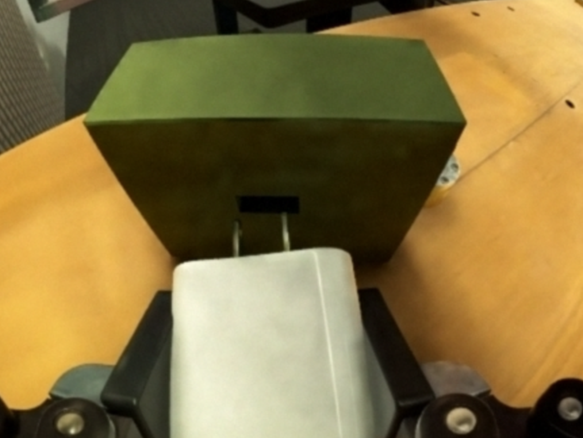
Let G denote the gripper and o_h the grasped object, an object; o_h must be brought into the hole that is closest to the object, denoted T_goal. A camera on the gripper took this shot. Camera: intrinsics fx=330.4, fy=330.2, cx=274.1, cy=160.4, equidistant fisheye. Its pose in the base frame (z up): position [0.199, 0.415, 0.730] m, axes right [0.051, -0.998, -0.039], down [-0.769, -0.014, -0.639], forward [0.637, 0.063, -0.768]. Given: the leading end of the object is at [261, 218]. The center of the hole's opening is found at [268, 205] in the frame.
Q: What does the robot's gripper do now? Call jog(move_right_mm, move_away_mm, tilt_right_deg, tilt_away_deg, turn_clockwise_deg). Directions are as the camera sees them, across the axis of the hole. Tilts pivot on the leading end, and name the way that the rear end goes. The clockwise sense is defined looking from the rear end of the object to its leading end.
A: jog(1.5, -4.6, -7, -1, 6)
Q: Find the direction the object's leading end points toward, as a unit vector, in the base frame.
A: [0.99, 0.11, 0.02]
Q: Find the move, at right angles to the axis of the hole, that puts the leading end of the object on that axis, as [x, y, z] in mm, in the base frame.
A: [0.0, -2.0, 4.4]
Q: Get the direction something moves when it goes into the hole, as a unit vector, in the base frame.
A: [1.00, 0.00, 0.00]
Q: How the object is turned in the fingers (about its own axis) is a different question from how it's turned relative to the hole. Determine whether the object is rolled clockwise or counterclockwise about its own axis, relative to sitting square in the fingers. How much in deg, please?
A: 8.0° counterclockwise
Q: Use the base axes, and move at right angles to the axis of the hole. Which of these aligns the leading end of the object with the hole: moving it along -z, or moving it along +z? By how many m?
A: 0.0044 m +z
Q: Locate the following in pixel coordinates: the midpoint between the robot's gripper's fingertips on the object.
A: [267, 319]
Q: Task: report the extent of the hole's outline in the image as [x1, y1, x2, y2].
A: [234, 195, 299, 213]
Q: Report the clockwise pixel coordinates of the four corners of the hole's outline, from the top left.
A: [234, 195], [299, 196], [299, 213], [239, 212]
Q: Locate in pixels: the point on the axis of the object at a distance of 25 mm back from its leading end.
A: [266, 309]
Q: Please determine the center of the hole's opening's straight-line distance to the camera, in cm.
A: 8.6 cm
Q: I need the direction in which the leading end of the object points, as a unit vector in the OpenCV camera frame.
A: [-0.06, -0.78, 0.62]
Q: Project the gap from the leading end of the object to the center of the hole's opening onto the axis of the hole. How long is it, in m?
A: 0.0016 m
